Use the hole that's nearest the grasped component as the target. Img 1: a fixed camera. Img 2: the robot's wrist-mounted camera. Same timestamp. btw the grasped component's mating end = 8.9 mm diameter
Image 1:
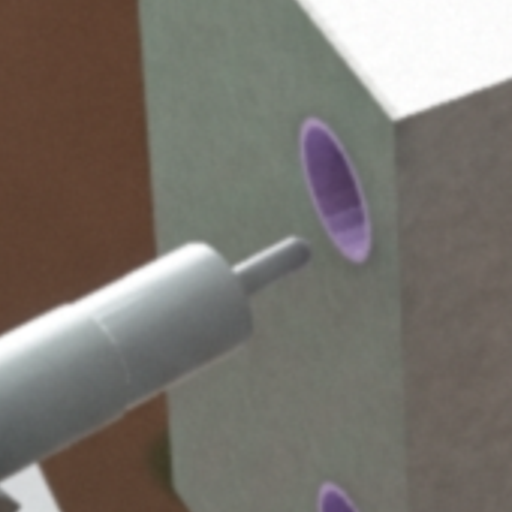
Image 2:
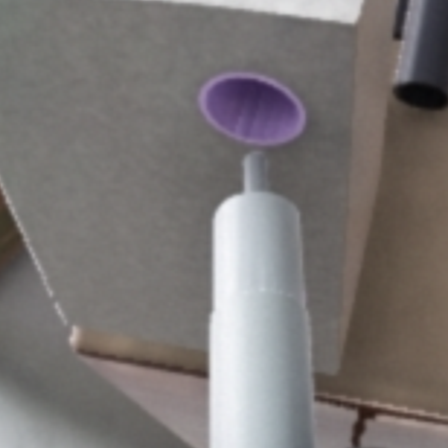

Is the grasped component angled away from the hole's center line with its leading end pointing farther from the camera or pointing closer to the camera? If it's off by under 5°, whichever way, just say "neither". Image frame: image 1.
farther

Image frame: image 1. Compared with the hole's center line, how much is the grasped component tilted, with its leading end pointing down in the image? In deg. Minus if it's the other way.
-7

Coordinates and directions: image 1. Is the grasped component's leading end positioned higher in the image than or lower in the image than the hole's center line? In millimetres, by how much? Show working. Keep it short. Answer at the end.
Leading end at (307, 247), hole at (335, 190)
Gap along the axis ≈ 3.0 mm
Pushed straight in, it lands at (341, 234)
Its miss has a component of 44.2 px down in the image
Scale that way ≈ 12.79 px/mm
Offset = 44.2 / 12.79 = 3.5 mm
Final answer: 3.5 mm lower

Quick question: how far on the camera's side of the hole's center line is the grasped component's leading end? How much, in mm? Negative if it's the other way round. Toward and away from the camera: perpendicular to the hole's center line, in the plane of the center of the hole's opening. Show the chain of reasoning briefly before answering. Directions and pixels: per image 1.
Image 1: leading end at (307, 247), hole at (335, 190)
Image 2: leading end at (255, 154), hole at (252, 110)
Let g be the gap along the axis, d the offset away from image 1's camera, and s the offset downward in image 1
s ≈ 3.5 mm
In image 1 it looks 3.5 mm out along the axis: 0.95 g + 0.32 d = 3.5
In image 2 it looks 1.8 mm across the axis (right is positive): -0.52 d + 0.85 s = 1.8
Solving: g = 2.9 mm, d = 2.3 mm
Final answer: -2.3
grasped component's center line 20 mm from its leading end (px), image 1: (110, 352)
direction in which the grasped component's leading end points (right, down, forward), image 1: [0.72, -0.39, 0.57]
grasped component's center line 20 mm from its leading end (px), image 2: (259, 300)
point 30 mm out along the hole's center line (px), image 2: (179, 347)
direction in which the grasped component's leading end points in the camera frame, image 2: [-0.02, -0.90, 0.44]
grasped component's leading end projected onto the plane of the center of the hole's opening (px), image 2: (261, 133)
